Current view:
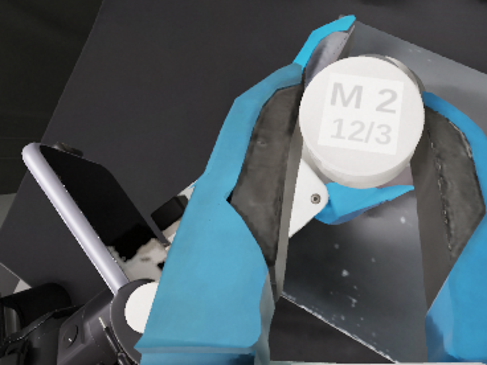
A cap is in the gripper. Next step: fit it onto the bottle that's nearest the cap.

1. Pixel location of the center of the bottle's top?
[369, 90]
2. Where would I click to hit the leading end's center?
[361, 133]
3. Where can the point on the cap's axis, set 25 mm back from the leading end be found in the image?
[361, 114]
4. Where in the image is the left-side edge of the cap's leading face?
[307, 131]
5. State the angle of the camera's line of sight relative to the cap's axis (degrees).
14 degrees
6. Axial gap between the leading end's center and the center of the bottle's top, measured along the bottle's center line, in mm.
Hard to tell when looking along the axis: about 25 to 44 mm. A look from the side would settle it.
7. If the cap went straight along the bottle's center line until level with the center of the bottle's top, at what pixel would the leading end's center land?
[374, 134]
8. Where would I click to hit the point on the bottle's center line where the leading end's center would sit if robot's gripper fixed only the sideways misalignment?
[355, 79]
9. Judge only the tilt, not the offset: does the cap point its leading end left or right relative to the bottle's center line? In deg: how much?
left, 10 degrees
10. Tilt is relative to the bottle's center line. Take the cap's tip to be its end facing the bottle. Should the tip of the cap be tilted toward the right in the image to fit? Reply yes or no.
yes
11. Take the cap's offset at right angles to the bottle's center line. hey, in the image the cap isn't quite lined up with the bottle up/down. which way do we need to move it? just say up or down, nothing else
up
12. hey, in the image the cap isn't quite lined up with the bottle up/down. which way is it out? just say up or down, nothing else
down
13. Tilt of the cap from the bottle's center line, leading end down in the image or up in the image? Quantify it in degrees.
down, 13 degrees
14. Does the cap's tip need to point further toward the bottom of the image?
No
